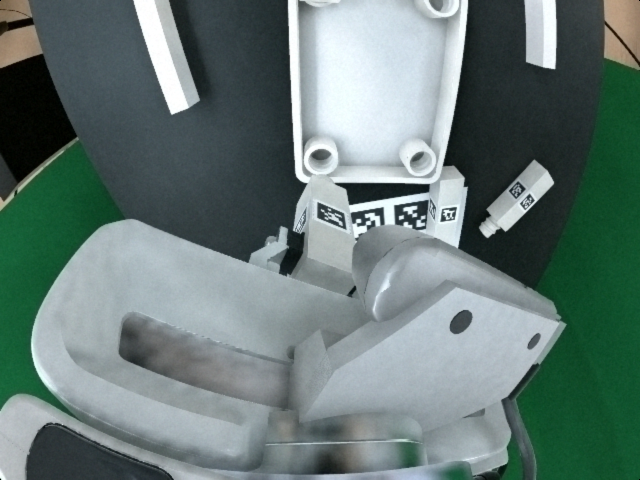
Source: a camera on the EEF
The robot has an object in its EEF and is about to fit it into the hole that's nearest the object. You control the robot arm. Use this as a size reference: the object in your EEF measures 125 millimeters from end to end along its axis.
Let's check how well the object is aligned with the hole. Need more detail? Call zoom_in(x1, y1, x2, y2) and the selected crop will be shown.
zoom_in(250, 140, 390, 280)
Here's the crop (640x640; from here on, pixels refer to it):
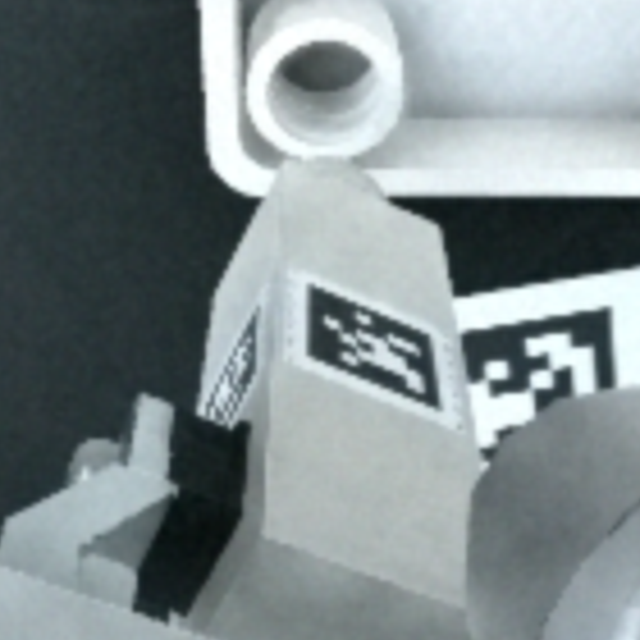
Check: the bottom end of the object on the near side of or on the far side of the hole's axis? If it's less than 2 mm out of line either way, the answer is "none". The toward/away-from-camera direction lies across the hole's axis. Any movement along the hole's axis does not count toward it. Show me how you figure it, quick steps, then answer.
Leading end at [324, 200], hole at [324, 94]
Gap along the axis ≈ 24.3 mm
Pushed straight in, it lands at [321, 143]
Its miss has a component of 48.8 px to the far side
Scale that way ≈ 4.25 px/mm
Offset = 48.8 / 4.25 = 11.5 mm
So: Far side
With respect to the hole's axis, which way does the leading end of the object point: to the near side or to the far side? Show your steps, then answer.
Leading end at [324, 200]
50 mm back along its center line: [326, 329]
If it were straight, that would be at [334, 353]
The difference has a component of 23.5 px to the near side
At about 4.98 px/mm, that's 23.5 / 4.98 = 4.7 mm
Its rear end leans asin(4.7 / 50) = 5° that way, so its leading end points to the far side
So: Far side
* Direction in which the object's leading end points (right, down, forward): [0.00, -0.59, 0.81]
